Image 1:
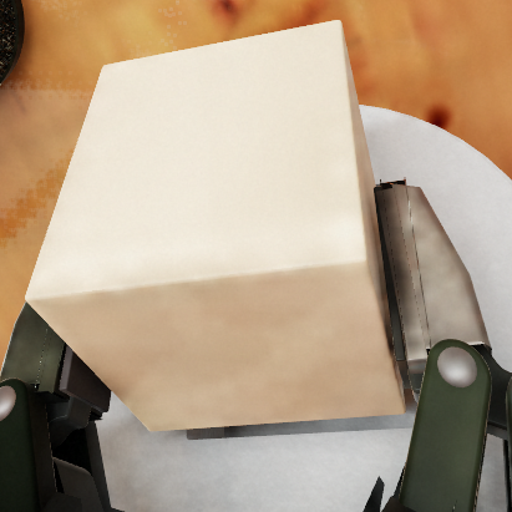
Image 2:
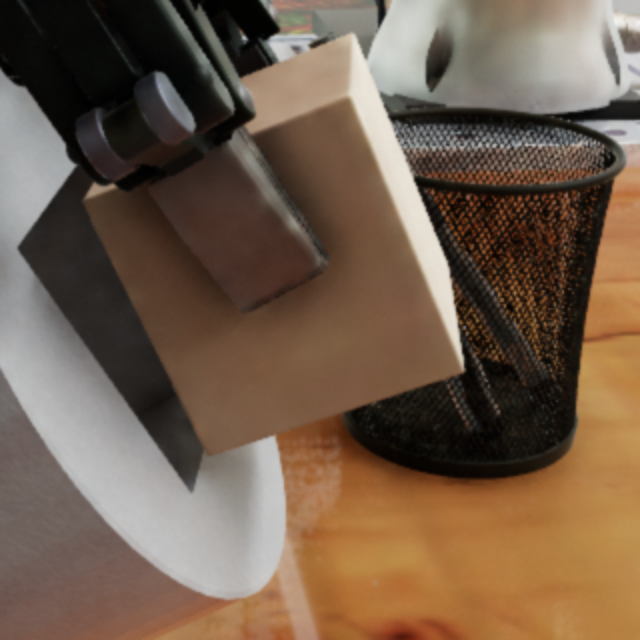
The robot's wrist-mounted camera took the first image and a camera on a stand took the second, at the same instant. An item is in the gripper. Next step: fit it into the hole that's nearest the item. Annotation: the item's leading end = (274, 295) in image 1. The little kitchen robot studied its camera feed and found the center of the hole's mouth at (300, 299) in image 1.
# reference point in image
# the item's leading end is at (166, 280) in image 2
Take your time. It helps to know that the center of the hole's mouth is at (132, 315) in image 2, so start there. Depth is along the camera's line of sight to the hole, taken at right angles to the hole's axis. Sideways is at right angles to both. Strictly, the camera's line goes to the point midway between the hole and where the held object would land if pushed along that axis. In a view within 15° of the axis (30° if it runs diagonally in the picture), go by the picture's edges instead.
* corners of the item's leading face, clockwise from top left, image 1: (182, 211), (375, 184), (406, 415), (149, 433)
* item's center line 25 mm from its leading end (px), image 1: (249, 238)
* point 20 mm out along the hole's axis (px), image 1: (285, 269)
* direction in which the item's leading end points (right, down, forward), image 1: [0.25, 0.71, 0.66]
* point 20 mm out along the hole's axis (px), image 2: (205, 275)
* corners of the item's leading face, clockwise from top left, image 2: (129, 122), (233, 342), (207, 458), (80, 201)
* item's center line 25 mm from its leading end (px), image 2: (266, 243)
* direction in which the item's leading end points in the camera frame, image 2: [-0.91, 0.34, 0.25]
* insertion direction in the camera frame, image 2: [-0.83, 0.46, 0.30]
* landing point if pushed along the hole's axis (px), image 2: (131, 299)
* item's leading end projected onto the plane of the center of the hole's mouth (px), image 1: (282, 309)
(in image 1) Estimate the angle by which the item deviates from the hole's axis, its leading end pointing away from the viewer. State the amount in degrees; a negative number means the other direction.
-8
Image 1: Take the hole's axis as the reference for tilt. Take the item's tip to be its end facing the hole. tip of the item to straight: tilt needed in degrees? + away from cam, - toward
+8°
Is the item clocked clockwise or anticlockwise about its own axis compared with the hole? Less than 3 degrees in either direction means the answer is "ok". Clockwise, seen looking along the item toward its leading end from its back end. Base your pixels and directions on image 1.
ok
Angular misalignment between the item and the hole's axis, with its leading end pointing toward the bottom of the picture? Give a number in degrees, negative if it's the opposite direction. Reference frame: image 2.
-8
